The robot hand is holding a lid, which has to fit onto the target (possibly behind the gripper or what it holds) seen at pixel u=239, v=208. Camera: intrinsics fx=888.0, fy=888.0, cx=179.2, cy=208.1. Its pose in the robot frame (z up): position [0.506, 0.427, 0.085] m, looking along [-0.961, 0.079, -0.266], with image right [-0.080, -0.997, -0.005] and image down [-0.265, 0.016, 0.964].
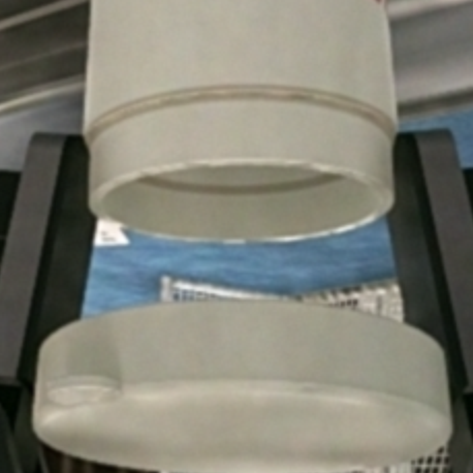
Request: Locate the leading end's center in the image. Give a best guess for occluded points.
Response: (239, 365)
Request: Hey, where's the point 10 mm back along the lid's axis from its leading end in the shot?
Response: (239, 440)
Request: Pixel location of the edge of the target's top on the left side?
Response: (89, 210)
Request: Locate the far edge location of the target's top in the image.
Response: (239, 243)
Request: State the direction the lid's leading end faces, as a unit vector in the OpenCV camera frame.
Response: [0.03, -0.90, 0.43]
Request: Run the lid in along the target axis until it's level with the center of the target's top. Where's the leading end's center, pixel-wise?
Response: (236, 193)
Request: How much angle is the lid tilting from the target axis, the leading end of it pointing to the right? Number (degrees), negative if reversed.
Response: +1
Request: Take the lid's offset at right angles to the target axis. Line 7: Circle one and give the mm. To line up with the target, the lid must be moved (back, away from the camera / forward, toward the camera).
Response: Back, away from the camera, 8 mm
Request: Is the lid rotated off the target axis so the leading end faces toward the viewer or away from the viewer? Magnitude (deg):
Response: 10° away
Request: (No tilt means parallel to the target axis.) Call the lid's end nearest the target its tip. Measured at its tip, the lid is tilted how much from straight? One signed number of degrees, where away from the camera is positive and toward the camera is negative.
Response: +10°
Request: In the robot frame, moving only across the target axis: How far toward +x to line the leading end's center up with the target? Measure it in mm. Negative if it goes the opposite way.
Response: -8
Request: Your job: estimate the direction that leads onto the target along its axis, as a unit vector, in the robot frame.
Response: [0.00, 0.00, -1.00]
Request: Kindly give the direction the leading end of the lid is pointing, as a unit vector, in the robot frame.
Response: [-0.18, -0.01, -0.98]
